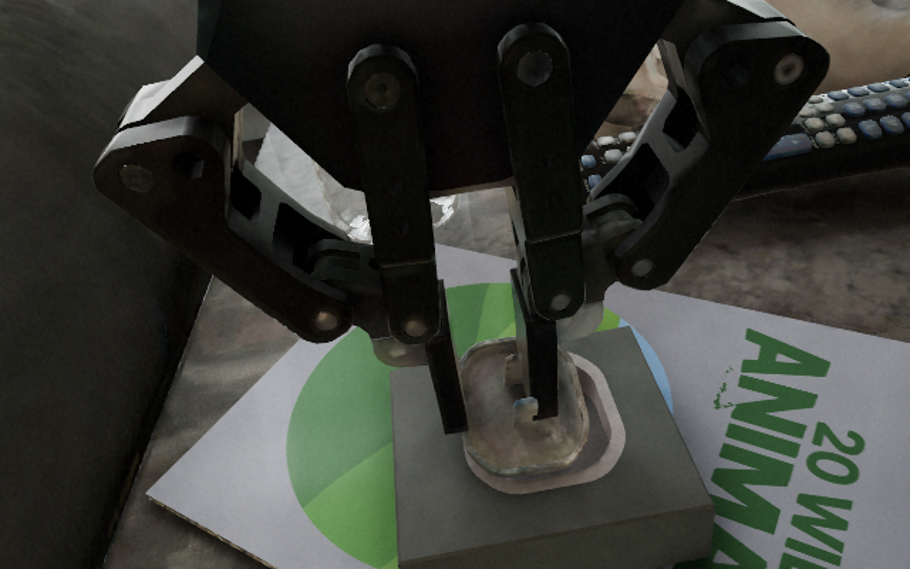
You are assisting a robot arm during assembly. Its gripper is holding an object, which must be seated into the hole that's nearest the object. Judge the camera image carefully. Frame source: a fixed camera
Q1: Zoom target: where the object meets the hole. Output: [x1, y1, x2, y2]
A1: [320, 170, 680, 530]
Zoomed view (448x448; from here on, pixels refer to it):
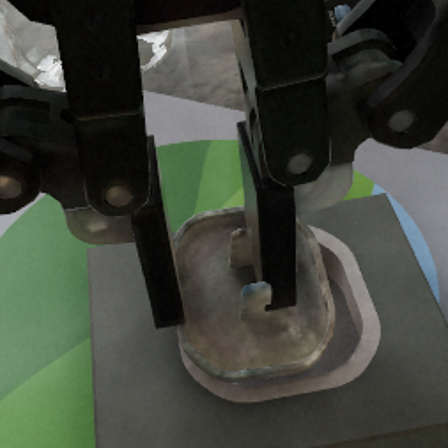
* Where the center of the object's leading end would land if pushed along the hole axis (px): (252,313)
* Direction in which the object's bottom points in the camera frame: [0.05, 0.55, 0.83]
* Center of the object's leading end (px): (248,291)
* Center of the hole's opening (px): (271,304)
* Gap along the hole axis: 7 mm
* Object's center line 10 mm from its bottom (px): (250,272)

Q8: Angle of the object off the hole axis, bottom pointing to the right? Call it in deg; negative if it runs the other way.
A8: -5

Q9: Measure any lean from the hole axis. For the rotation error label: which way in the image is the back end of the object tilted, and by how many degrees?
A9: Right, 5°

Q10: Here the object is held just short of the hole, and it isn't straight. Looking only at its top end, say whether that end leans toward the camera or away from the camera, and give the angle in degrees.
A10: Toward the camera, 20°

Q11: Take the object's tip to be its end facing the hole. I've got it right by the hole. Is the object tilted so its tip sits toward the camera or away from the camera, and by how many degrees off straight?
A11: Tip away from the camera, 20°

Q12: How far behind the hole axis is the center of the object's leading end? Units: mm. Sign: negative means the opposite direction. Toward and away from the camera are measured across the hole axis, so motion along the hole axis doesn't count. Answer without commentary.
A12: -2
